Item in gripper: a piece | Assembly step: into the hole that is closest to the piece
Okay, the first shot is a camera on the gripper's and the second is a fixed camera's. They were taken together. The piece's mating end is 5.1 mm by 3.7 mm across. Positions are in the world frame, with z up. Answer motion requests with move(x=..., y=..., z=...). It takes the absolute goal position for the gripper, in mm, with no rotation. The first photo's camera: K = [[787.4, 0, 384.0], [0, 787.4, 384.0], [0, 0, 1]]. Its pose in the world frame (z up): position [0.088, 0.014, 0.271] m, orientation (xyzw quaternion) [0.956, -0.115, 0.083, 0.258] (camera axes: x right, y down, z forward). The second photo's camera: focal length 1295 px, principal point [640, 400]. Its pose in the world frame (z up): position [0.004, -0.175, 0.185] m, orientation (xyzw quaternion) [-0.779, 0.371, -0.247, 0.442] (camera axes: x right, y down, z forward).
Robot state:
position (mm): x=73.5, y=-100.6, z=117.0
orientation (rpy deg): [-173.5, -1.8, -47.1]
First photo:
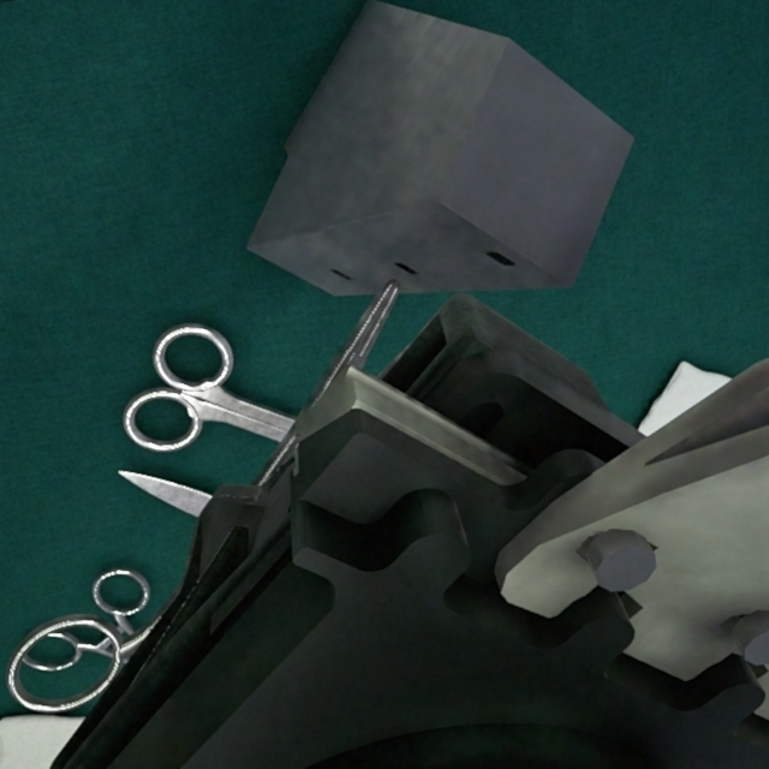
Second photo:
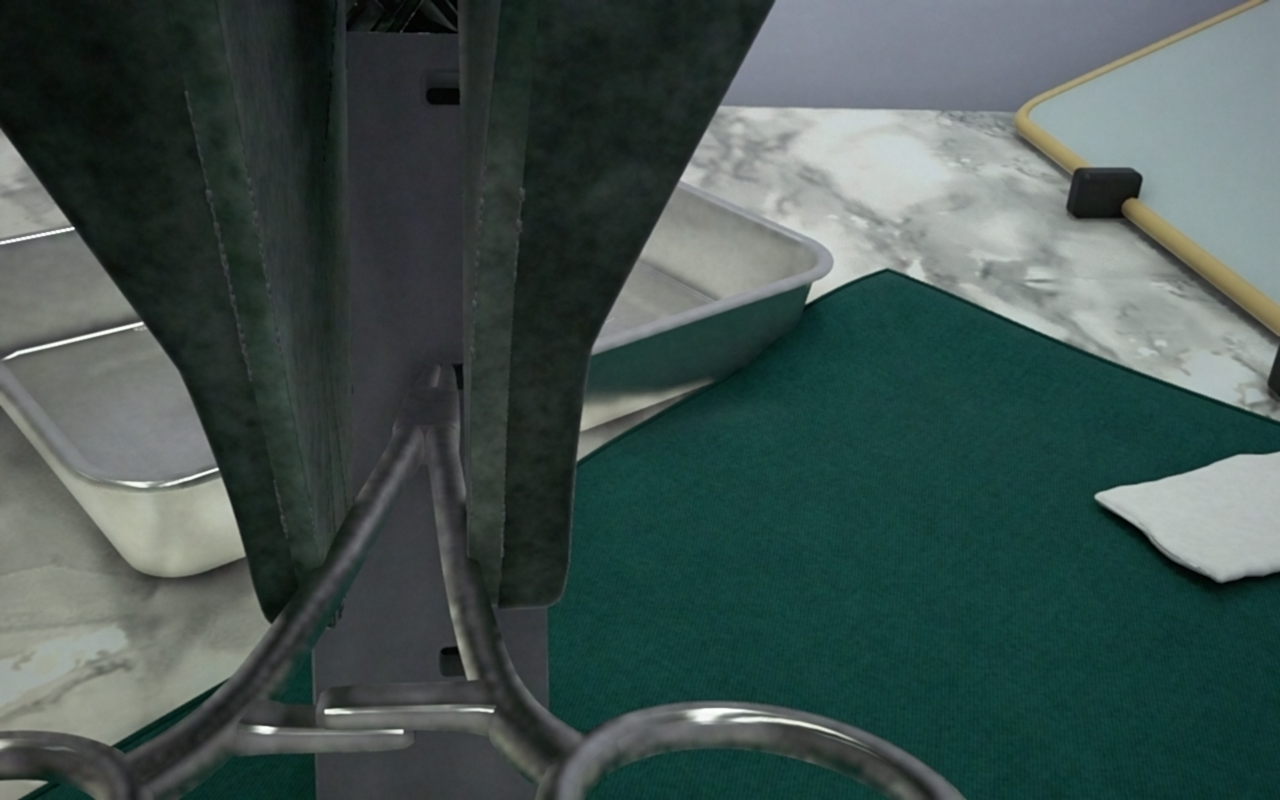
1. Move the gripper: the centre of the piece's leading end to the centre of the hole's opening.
move(x=76.8, y=-99.5, z=113.8)
